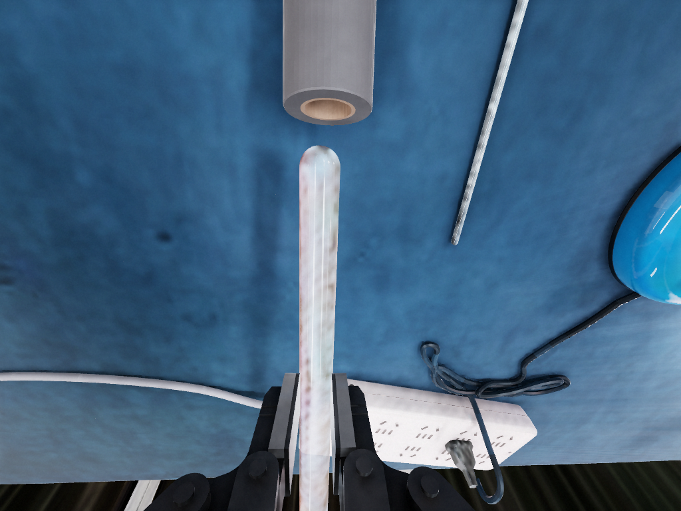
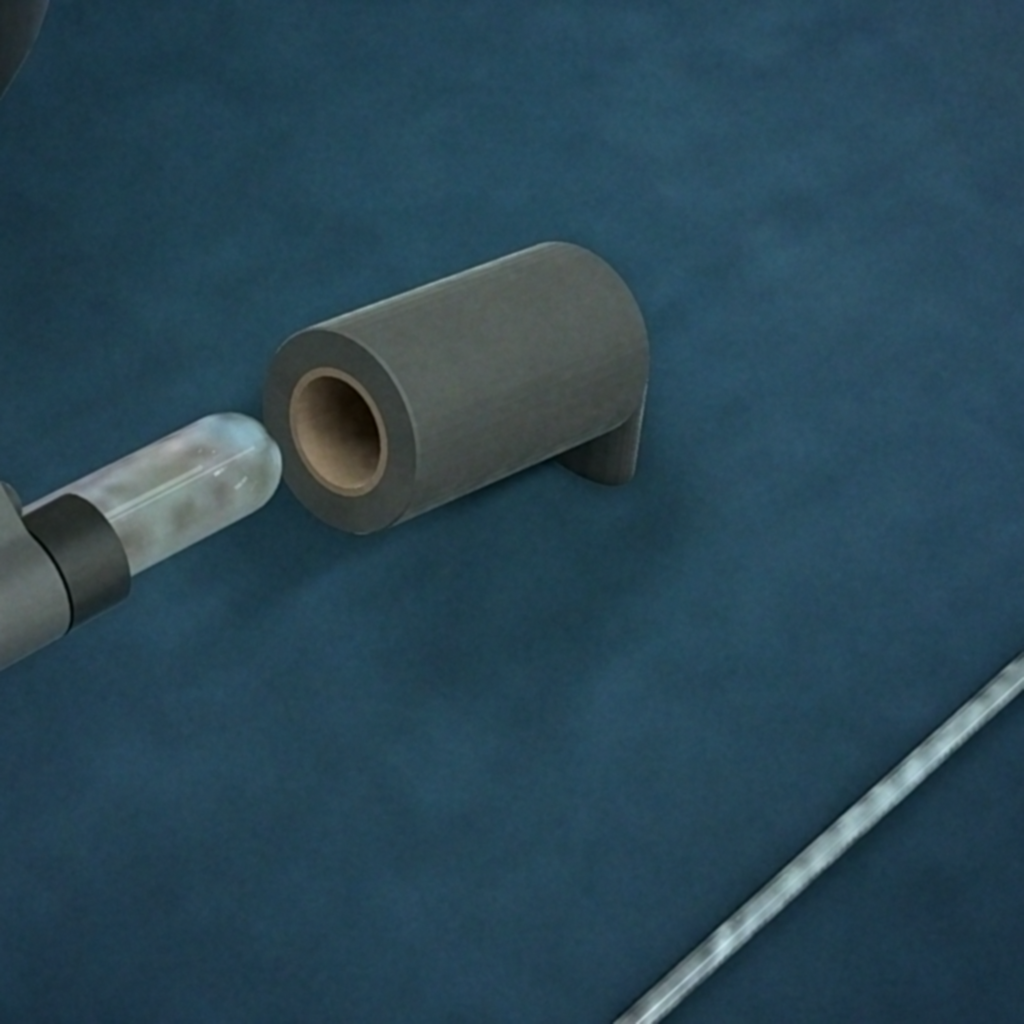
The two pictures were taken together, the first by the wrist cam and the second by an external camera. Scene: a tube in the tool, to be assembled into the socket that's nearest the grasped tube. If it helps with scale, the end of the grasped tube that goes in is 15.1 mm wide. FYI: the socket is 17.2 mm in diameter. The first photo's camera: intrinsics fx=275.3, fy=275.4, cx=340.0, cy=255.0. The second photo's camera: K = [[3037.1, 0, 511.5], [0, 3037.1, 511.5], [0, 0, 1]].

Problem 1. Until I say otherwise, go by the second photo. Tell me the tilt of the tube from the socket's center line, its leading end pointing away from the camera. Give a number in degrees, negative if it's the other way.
-7
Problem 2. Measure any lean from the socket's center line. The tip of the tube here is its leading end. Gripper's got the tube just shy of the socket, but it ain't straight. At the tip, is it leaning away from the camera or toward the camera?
Toward
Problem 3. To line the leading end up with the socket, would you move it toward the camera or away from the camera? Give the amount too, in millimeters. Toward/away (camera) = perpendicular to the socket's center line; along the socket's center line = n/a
1.5 mm toward
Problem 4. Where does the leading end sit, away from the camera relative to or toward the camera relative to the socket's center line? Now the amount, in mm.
1.5 mm away
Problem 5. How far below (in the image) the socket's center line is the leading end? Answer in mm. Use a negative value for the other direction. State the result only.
-2.0
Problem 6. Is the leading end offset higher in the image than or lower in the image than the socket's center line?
higher
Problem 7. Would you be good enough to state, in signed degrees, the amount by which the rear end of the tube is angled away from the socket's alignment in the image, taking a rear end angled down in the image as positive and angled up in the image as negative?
+5°
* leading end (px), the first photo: (320, 145)
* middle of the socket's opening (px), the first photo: (328, 110)
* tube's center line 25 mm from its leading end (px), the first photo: (319, 214)
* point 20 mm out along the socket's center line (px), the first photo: (326, 167)
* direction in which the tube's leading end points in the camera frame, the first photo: [0.04, -0.96, -0.26]
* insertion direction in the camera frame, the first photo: [0.03, -0.99, -0.12]
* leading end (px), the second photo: (267, 444)
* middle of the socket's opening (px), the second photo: (337, 432)
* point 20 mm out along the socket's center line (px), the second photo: (241, 470)
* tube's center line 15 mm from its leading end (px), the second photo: (189, 485)
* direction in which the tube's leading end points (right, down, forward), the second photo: [0.69, -0.39, 0.60]
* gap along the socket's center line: 12.3 mm
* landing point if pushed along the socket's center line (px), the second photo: (326, 421)
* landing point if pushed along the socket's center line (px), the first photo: (320, 109)
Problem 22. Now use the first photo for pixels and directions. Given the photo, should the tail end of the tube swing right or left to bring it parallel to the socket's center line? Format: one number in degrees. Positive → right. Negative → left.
0
